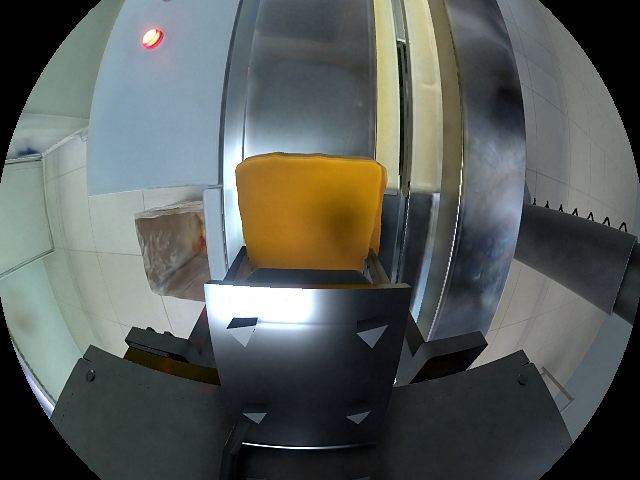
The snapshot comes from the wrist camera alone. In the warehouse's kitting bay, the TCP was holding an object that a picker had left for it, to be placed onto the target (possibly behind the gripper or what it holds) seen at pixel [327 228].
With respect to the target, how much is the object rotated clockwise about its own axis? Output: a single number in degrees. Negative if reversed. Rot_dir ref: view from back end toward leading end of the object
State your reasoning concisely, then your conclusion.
Across its leading end, its midline runs from x=247, y=224 to x=366, y=228
Matched to the target, that would run from x=247, y=223 to x=366, y=229
So it's rolled about 1° counterclockwise
Final answer: -1

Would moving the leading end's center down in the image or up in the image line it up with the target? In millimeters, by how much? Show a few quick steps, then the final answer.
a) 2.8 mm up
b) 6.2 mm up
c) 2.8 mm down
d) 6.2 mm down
Leading end at x=307, y=226, target at x=327, y=228
Gap along the axis ≈ 20.8 mm
Pushed straight on, it lands at x=307, y=219
Its miss has a component of 9.3 px up in the image
Scale that way ≈ 1.51 px/mm
Offset = 9.3 / 1.51 = 6.2 mm
Final answer: d

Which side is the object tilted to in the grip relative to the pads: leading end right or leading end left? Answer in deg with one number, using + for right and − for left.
0

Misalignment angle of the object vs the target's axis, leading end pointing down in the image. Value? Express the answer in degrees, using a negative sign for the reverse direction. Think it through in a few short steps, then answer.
Leading end at x=307, y=226
10 mm back along its center line: x=306, y=235
If it were straight, that would be at x=306, y=230
The difference has a component of 4.7 px down in the image
At about 1.89 px/mm, that's 4.7 / 1.89 = 2.5 mm
Its back end leans asin(2.5 / 10) = 14° that way, so its leading end points up in the image
Final answer: -14

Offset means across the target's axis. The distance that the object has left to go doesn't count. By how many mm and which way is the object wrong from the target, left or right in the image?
12.5 mm left

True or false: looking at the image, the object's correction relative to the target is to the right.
True

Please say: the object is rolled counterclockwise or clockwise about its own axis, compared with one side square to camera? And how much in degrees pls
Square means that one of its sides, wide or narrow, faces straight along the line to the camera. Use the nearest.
0 degrees

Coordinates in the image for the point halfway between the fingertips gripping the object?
x=307, y=256

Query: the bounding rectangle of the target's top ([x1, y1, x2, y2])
[269, 159, 387, 291]

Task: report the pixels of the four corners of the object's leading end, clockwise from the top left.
x=242, y=151, x=377, y=157, x=355, y=283, x=254, y=279

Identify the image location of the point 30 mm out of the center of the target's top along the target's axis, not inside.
x=330, y=241
